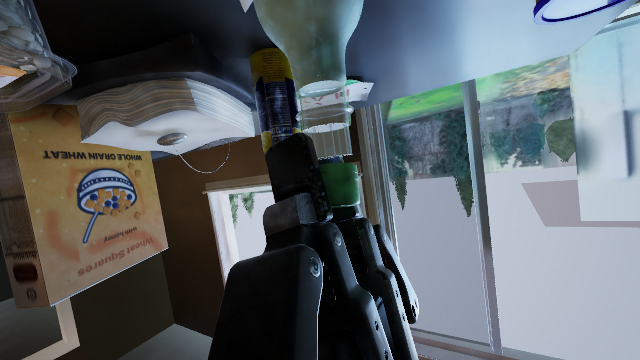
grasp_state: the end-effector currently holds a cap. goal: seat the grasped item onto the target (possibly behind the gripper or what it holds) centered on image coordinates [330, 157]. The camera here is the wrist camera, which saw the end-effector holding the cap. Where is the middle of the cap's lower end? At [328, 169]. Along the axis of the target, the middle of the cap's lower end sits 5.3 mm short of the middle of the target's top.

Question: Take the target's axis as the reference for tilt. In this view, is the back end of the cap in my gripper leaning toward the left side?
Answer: Yes
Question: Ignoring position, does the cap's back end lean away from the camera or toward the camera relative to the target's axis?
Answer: Toward
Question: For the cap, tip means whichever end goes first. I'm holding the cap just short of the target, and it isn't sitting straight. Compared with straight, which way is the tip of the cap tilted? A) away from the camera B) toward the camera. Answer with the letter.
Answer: A
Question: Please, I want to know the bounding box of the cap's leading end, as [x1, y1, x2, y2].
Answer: [300, 162, 356, 174]
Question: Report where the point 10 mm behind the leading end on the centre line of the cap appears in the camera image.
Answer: [330, 191]
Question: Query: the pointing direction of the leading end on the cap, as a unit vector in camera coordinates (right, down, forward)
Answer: [-0.09, -0.98, 0.15]
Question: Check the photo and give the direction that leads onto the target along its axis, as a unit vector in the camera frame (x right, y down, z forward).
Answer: [-0.14, -0.99, -0.05]
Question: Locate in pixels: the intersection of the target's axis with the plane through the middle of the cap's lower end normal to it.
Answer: [332, 168]
